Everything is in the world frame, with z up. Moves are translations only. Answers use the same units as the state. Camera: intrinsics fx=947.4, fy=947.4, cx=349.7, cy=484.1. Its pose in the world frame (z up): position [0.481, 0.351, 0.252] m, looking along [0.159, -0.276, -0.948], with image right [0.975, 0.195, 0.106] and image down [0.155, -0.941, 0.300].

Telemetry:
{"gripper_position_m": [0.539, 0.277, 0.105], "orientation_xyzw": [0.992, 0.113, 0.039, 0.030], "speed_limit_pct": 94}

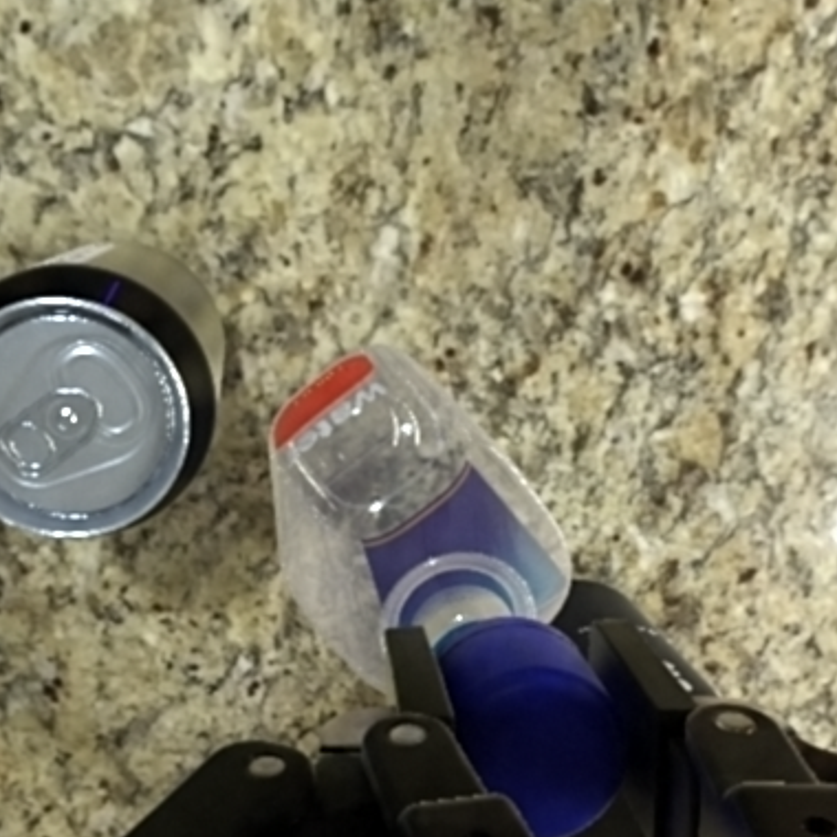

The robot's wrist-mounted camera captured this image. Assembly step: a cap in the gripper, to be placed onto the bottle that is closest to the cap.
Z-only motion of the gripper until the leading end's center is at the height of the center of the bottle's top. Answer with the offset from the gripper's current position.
[0.000, 0.000, -0.012]
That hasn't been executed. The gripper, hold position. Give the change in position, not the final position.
[0.000, 0.000, 0.000]
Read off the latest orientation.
[0.992, 0.113, 0.039, 0.030]
